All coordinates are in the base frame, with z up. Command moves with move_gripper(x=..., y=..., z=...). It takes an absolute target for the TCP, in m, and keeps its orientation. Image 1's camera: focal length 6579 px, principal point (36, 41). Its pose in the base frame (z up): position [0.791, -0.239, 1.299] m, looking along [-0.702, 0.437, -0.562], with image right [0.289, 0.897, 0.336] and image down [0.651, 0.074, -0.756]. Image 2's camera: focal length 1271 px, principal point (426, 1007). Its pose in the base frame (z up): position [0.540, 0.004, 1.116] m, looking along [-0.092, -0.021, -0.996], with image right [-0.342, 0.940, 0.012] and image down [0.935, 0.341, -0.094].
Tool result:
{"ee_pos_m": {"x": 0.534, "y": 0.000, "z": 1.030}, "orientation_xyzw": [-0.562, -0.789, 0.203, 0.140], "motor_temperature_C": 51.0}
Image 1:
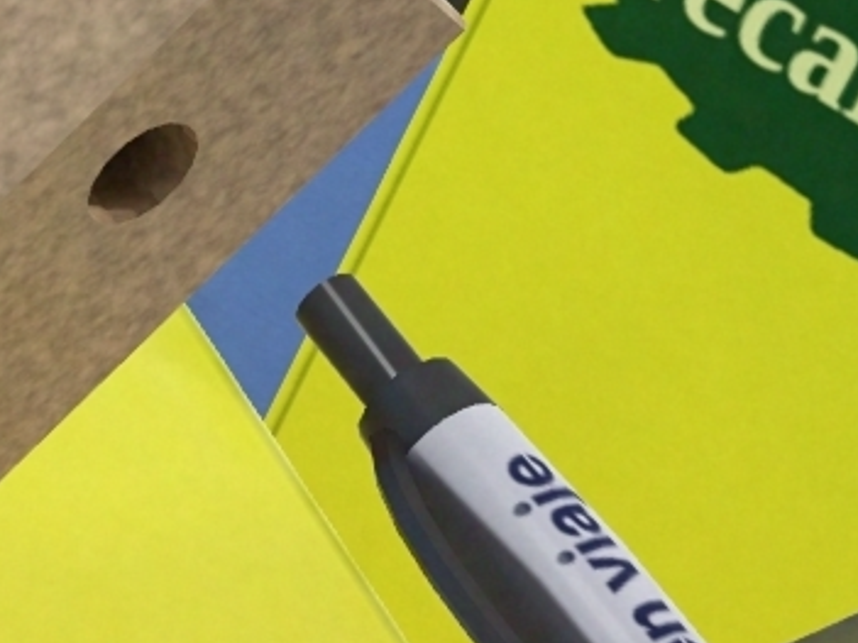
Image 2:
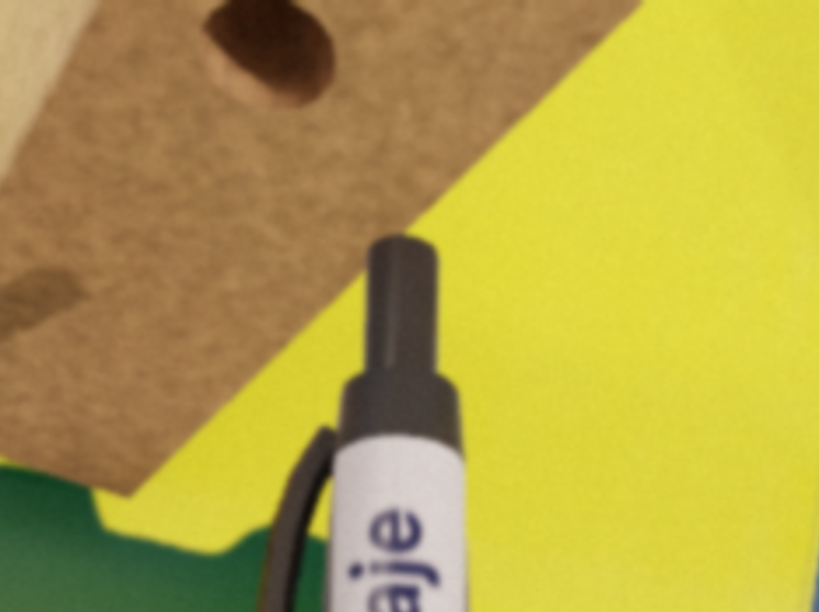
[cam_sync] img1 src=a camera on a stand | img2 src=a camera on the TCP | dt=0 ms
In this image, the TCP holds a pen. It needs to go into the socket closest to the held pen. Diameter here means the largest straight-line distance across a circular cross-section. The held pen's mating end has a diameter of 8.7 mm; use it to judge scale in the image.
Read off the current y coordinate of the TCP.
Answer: 0.000 m
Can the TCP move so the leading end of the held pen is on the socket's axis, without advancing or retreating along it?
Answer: move_gripper(x=0.537, y=-0.009, z=1.033)
